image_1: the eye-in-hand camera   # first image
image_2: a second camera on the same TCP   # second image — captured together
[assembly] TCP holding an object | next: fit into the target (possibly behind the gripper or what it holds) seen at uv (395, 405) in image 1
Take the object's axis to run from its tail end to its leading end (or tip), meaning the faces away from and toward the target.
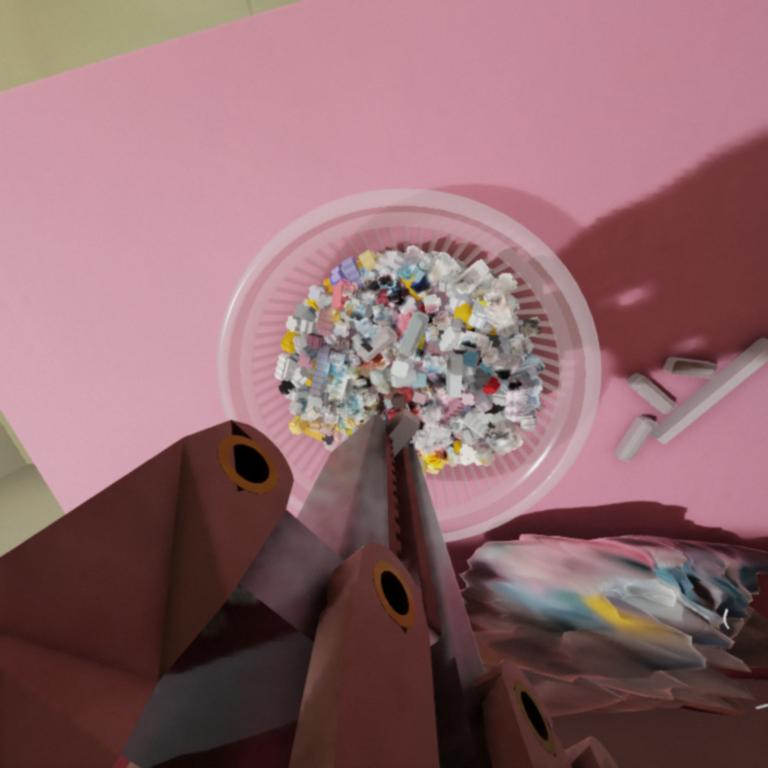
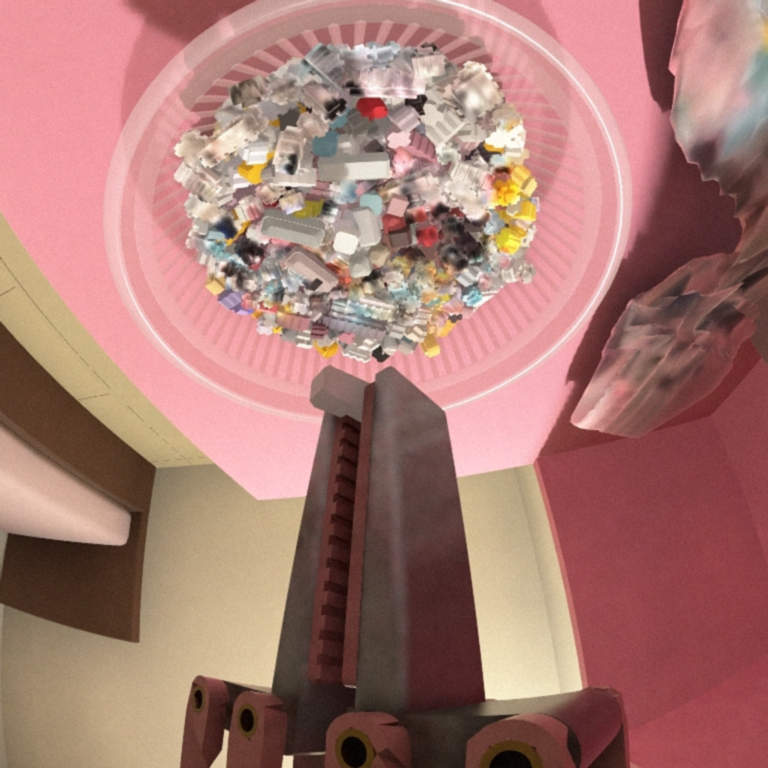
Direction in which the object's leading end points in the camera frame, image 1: [0.07, -0.31, 0.95]
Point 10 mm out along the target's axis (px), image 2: (381, 306)
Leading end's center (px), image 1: (390, 434)
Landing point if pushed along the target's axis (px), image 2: (350, 280)
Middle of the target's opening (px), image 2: (378, 282)
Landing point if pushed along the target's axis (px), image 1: (399, 388)

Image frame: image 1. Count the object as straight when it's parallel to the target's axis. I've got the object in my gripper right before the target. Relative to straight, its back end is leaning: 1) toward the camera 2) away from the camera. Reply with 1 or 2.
1

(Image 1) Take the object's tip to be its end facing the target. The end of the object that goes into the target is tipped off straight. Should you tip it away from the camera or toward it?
toward

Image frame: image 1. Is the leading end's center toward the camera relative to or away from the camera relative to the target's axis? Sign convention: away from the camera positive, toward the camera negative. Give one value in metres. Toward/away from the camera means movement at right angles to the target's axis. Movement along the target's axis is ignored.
-0.0081

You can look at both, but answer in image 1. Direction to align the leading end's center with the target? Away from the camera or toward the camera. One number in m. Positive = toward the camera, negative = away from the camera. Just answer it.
-0.0081
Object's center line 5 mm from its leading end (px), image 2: (357, 407)
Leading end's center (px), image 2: (357, 388)

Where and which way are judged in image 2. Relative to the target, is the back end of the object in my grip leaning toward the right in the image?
No

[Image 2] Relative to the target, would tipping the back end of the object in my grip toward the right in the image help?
Yes
